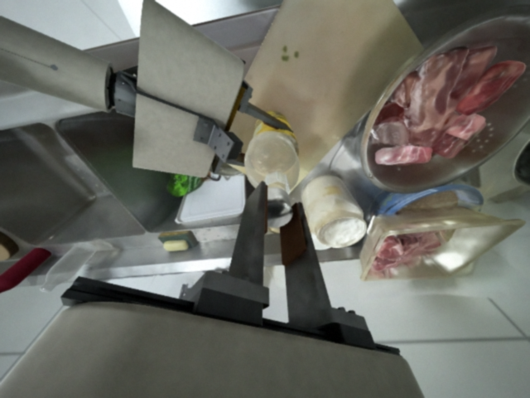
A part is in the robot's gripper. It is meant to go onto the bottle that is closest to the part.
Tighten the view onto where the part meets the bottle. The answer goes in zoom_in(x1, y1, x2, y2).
zoom_in(250, 150, 350, 250)
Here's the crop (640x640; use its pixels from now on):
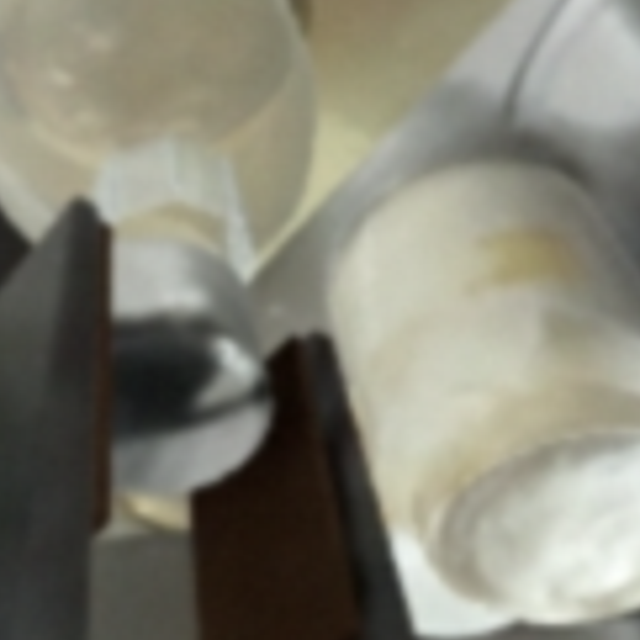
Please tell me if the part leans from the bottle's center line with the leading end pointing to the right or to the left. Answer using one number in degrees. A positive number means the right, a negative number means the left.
-1
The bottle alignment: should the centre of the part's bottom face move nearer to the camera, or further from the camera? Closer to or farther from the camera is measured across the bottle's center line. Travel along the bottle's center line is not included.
Nearer
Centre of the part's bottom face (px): [146, 325]
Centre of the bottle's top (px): [170, 266]
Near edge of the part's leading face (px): [139, 236]
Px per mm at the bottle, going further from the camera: 5.7
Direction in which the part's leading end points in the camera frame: [-0.01, -0.62, 0.79]
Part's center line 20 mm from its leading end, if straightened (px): [151, 426]
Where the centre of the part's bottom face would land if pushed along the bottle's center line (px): [145, 297]
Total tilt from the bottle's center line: 1 degree
